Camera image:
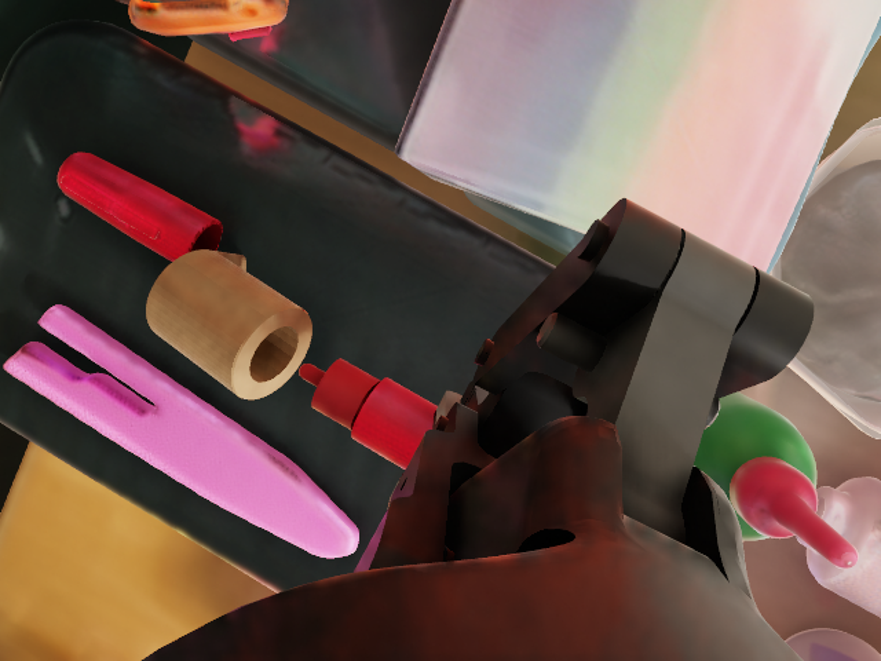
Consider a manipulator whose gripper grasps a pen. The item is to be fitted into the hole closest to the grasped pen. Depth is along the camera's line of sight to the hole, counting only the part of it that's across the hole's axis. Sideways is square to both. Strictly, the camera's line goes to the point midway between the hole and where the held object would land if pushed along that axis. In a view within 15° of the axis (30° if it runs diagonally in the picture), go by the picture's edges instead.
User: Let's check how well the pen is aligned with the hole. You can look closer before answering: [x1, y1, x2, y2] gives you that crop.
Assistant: [220, 240, 460, 480]
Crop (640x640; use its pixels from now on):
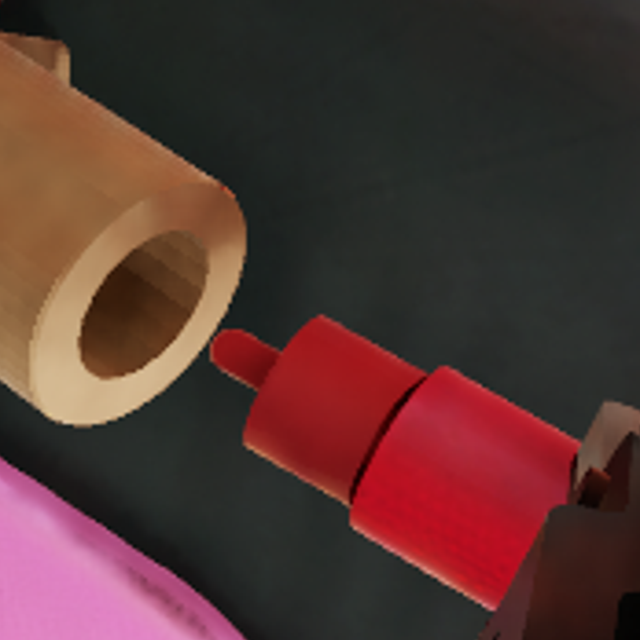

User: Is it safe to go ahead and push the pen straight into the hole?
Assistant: Not yet. Tilt the pen's rear end 4.6° down in the image and 11.5° toward the camera, pivoting on its leading end. Move the pen 0.11 cm down in the image and 0.40 cm away from the camera. Then slide it straight in.

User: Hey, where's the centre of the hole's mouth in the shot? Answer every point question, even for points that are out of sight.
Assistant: (145, 305)

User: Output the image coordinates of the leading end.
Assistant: (214, 340)

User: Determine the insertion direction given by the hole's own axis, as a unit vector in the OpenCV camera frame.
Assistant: [-0.79, -0.48, 0.38]

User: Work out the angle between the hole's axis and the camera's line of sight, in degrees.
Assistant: 57.8

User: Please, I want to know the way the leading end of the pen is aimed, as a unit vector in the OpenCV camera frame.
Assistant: [-0.86, -0.47, 0.17]

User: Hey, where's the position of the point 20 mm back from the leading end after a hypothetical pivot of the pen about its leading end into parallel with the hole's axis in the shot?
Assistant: (361, 442)

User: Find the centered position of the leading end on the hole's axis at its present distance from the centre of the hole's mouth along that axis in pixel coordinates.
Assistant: (223, 360)

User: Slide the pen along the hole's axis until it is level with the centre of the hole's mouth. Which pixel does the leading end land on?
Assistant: (135, 284)
